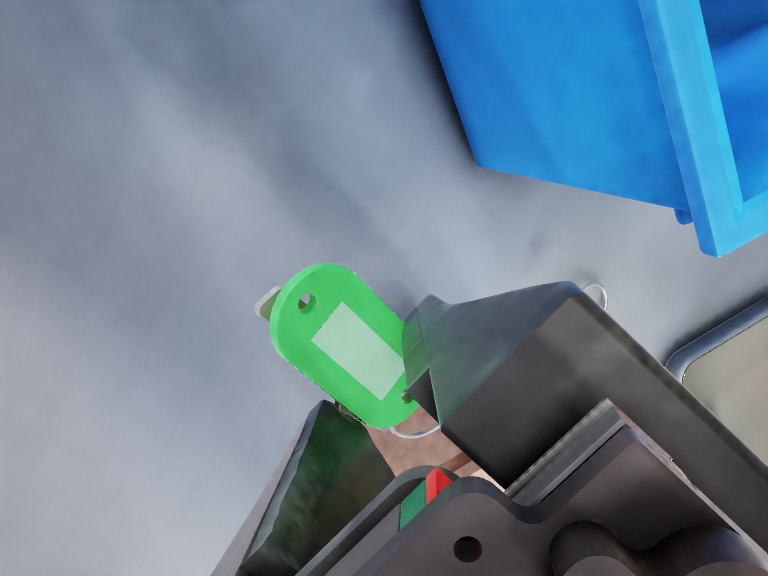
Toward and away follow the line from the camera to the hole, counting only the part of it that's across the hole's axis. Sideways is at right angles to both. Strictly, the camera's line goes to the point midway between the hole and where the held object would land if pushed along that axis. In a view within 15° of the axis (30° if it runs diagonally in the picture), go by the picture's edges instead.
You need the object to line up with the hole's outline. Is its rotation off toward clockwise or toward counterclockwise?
It's off toward counterclockwise.
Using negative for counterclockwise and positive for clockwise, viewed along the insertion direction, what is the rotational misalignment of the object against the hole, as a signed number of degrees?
-10°
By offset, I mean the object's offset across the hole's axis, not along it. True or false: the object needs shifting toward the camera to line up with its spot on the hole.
False
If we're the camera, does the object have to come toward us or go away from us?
away from us
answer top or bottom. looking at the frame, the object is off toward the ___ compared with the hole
top
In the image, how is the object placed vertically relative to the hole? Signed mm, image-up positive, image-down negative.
+9.7 mm
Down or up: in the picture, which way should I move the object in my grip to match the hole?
down
